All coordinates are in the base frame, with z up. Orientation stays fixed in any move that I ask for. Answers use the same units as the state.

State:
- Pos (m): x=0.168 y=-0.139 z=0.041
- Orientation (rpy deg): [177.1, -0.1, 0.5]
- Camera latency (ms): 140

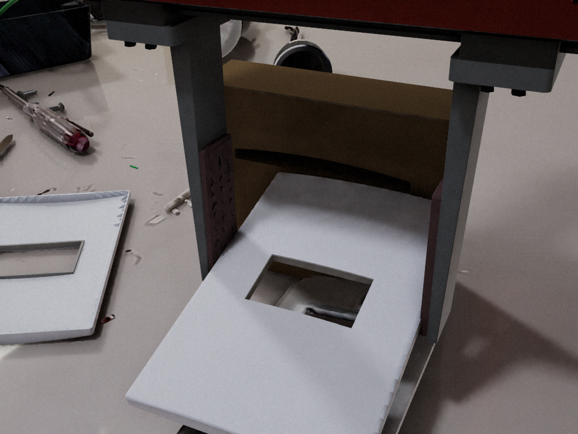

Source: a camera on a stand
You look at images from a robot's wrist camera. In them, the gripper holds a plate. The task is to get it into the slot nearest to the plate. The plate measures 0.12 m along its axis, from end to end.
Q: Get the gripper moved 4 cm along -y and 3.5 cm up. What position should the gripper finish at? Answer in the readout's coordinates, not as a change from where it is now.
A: x=0.168 y=-0.179 z=0.076
